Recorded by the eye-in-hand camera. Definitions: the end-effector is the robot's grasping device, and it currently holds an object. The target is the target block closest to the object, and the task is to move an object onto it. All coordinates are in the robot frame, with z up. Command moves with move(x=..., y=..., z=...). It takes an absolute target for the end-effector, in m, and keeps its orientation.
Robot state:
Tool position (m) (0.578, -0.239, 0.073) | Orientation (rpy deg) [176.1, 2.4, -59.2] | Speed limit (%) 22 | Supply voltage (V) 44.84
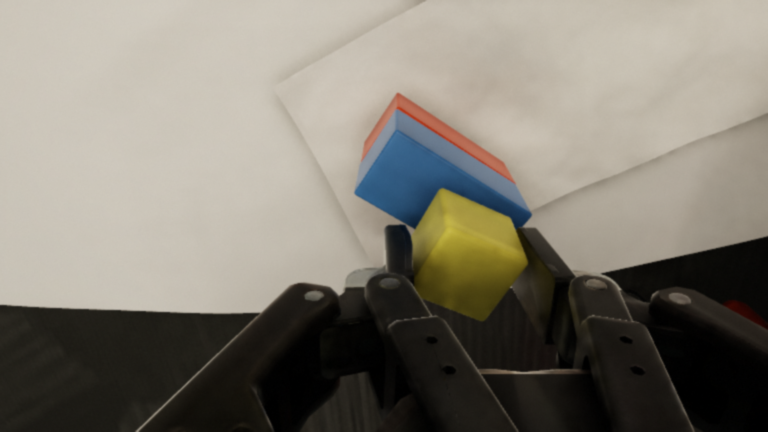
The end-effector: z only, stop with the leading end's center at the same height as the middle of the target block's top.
move(x=0.578, y=-0.239, z=0.071)

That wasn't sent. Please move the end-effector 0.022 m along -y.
move(x=0.578, y=-0.261, z=0.073)
